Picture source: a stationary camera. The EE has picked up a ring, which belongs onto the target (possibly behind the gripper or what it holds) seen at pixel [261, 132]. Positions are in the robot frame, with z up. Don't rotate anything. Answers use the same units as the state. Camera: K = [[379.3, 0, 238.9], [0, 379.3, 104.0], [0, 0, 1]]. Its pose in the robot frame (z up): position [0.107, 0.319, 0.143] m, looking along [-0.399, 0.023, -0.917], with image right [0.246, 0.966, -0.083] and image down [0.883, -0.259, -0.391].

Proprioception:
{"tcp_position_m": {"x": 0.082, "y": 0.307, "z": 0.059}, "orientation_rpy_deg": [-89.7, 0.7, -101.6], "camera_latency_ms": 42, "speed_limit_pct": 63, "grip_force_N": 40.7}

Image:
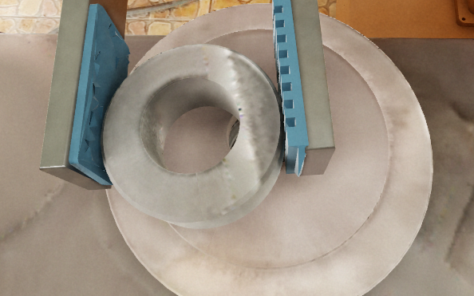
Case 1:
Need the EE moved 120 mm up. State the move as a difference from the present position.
{"x": 0.000, "y": 0.000, "z": 0.120}

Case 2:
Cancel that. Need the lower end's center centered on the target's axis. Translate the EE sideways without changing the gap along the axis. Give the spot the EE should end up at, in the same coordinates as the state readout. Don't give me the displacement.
{"x": 0.076, "y": 0.324, "z": 0.059}
